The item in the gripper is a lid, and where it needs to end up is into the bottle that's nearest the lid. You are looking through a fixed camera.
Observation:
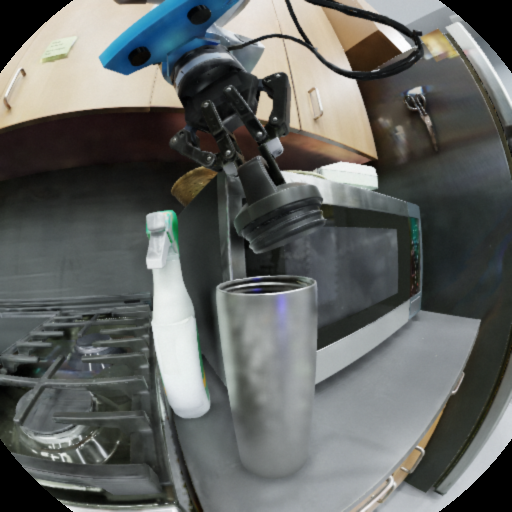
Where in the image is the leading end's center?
[290, 240]
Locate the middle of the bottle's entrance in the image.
[266, 283]
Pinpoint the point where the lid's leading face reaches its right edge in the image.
[325, 225]
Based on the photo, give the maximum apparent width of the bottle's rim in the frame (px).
95 px
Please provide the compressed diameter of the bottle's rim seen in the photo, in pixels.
17 px
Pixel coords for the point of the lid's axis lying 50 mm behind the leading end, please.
[267, 185]
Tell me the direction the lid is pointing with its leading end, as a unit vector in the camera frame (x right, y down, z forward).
[0.37, 0.93, -0.06]
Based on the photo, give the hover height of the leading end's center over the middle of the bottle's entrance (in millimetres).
31 mm
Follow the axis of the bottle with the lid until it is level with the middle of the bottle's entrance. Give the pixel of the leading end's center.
[292, 278]
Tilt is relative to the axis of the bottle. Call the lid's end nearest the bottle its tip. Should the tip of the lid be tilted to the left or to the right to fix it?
The tip should be tilted to the left.
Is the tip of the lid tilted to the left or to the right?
The tip is tilted to the right.
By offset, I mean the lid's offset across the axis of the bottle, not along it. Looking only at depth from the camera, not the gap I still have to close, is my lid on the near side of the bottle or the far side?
It's on the far side.
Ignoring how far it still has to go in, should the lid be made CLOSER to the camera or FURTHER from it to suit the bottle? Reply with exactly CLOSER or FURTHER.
CLOSER
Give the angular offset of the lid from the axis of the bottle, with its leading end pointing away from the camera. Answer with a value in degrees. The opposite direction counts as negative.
-4
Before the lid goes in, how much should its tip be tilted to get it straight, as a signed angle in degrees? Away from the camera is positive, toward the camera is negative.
+4°
